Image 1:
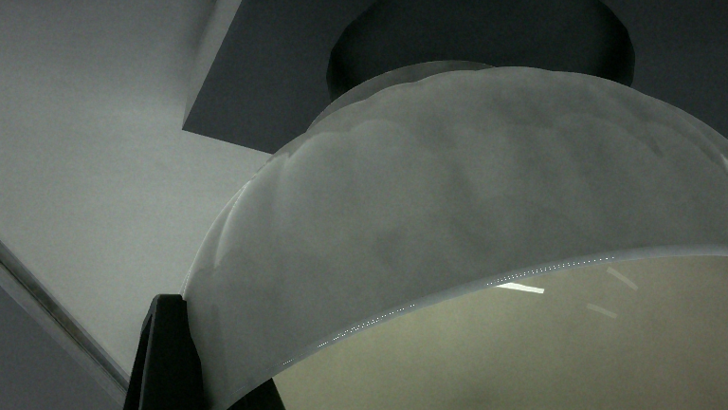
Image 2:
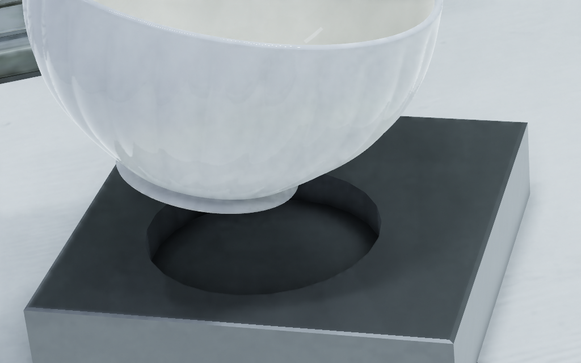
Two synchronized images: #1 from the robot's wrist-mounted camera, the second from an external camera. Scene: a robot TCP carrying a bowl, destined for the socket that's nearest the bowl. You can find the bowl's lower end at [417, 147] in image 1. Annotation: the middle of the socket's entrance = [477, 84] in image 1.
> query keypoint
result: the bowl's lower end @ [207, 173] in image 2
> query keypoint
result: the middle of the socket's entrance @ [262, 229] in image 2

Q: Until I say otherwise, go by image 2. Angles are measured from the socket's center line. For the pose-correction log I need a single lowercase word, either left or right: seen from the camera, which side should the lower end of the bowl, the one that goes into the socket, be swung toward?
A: right
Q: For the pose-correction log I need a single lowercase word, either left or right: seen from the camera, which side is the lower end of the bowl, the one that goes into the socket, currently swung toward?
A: left
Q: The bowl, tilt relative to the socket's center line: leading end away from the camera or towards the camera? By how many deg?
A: 4.5 deg towards
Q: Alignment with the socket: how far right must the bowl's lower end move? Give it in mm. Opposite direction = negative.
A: 14.7
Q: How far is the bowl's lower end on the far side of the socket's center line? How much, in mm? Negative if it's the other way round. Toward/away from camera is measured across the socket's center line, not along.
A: 1.6
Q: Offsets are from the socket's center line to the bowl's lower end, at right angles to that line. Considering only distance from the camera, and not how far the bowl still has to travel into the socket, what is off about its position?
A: It is too far from the camera
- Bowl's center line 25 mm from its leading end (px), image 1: [446, 242]
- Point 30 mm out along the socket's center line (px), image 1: [483, 192]
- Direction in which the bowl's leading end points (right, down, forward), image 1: [-0.21, -0.81, 0.55]
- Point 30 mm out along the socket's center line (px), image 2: [253, 143]
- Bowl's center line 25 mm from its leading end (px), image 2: [218, 96]
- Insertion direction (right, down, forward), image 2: [0.08, 0.86, 0.51]
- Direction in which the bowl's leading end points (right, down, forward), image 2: [-0.14, 0.90, 0.42]
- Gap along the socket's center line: 20.7 mm
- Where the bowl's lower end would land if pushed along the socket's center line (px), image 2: [214, 232]
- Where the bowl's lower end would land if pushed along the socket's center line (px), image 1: [416, 74]
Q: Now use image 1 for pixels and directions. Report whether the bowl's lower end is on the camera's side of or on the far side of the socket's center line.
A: Camera's side
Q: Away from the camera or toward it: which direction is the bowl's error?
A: Toward the camera.
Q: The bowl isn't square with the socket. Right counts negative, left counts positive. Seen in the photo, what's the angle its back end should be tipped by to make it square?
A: 14.1°
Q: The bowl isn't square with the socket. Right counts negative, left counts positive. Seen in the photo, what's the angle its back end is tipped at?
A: -14.1°
